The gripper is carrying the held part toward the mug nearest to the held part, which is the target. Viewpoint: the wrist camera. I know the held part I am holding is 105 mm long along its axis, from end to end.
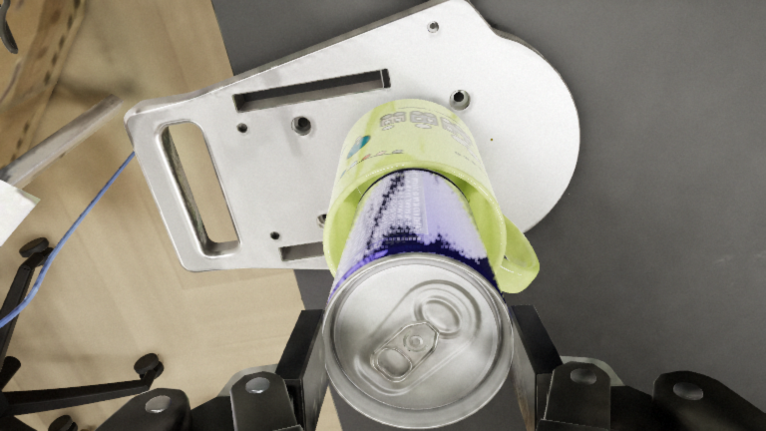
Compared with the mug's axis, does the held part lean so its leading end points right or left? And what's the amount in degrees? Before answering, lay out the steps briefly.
Leading end at [413, 225]
50 mm back along its center line: [414, 268]
If it were straight, that would be at [418, 292]
The difference has a component of 2.0 px left
At about 2.79 px/mm, that's 2.0 / 2.79 = 0.7 mm
Its back end leans asin(0.7 / 50) = 1° that way, so its leading end points right
=> right, 1°
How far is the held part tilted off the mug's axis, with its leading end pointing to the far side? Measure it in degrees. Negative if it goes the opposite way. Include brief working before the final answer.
If it were straight, the held part would be seen about 29° from end-on
It's seen about 18° from end-on
Its back end leans 29 - 18 = 11° to the near side, so its leading end points to the far side
=> 11
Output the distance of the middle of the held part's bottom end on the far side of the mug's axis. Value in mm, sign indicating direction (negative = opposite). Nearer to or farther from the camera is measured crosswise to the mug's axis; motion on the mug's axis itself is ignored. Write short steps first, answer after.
Leading end at [413, 225], mug at [414, 246]
Gap along the axis ≈ 9.6 mm
Pushed straight in, it lands at [412, 214]
Its miss has a component of 31.8 px to the near side
Scale that way ≈ 1.88 px/mm
Offset = 31.8 / 1.88 = 16.9 mm
=> -16.9
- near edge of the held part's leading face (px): [409, 167]
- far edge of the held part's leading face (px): [416, 279]
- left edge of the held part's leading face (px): [354, 228]
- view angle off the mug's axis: 32°
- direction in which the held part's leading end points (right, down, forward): [0.04, -0.29, 0.96]
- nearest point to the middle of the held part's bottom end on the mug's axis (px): [415, 257]
